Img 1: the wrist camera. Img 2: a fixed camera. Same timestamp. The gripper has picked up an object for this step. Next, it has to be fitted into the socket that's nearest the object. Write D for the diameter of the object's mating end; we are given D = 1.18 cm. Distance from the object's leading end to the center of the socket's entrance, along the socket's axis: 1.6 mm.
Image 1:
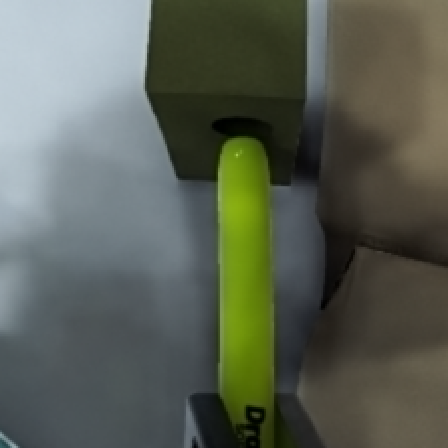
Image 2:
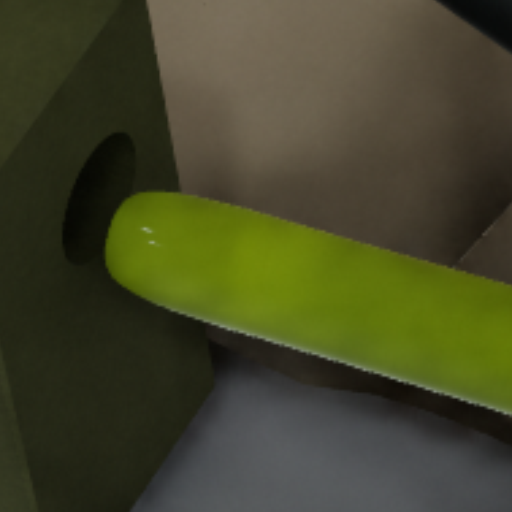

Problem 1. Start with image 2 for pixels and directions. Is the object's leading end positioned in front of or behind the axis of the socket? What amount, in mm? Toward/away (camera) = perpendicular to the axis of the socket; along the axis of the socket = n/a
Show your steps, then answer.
Image 2: leading end at [119, 233], socket at [99, 198]
Image 1: leading end at [242, 141], socket at [242, 128]
Let g be the gap along the axis, d the offset away from image 2's camera, and s the offset downward in image 2
s ≈ 2.5 mm
In image 2 it looks 3.1 mm out along the axis: 0.92 g + 0.4 d = 3.1
In image 1 it looks 0.2 mm across the axis (right is positive): 0.56 d - 0.83 s = 0.2
Solving: g = 1.6 mm, d = 4.1 mm
Final answer: Behind, 4.1 mm
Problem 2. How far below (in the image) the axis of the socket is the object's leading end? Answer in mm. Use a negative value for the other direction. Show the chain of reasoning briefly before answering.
Leading end at [119, 233], socket at [99, 198]
Gap along the axis ≈ 1.6 mm
Pushed straight in, it lands at [105, 228]
Its miss has a component of 25.3 px toward the bottom of the picture
Scale that way ≈ 10.16 px/mm
Offset = 25.3 / 10.16 = 2.5 mm
Final answer: +2.5
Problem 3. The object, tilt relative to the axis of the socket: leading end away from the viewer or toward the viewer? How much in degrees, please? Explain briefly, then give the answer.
Leading end at [119, 233]
30 mm back along its center line: [398, 315]
If it were straight, that would be at [387, 337]
The difference has a component of 3.5 px away from the viewer
At about 3.59 px/mm, that's 3.5 / 3.59 = 1.0 mm
Its rear end leans asin(1.0 / 30) = 2° that way, so its leading end points toward the viewer
Final answer: Toward, 2°
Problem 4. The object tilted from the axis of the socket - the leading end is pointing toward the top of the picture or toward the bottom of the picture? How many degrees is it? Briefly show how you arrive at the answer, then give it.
Leading end at [119, 233]
30 mm back along its center line: [398, 315]
If it were straight, that would be at [387, 337]
The difference has a component of 24.6 px toward the top of the picture
At about 10.4 px/mm, that's 24.6 / 10.4 = 2.4 mm
Its rear end leans asin(2.4 / 30) = 5° that way, so its leading end points toward the bottom of the picture
Final answer: Down, 5°
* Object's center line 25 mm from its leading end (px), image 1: [245, 244]
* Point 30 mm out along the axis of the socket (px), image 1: [234, 255]
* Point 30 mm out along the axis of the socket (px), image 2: [368, 302]
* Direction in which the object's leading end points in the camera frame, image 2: [-0.88, -0.25, 0.40]
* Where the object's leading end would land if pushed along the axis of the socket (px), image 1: [242, 134]
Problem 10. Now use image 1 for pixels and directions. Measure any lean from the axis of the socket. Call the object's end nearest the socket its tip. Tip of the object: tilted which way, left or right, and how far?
5° to the left
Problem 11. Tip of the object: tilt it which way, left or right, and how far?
5° to the right
